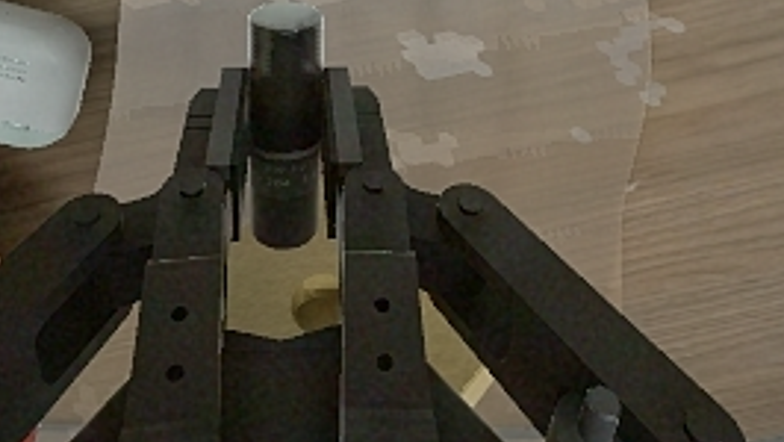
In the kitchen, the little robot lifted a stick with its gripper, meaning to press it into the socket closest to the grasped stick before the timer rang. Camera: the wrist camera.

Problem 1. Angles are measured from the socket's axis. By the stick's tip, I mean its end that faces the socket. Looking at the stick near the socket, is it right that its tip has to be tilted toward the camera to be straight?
No

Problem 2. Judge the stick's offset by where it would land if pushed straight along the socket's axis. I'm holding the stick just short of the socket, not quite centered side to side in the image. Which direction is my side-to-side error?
Leftward.

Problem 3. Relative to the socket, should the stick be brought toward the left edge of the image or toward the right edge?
It should be brought toward the right edge.

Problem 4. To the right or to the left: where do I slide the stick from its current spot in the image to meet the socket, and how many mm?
To the right, 12.6 mm

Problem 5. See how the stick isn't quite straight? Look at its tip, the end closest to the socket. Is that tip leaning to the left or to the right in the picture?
Right

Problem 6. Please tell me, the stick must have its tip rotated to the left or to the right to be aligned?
To the left.
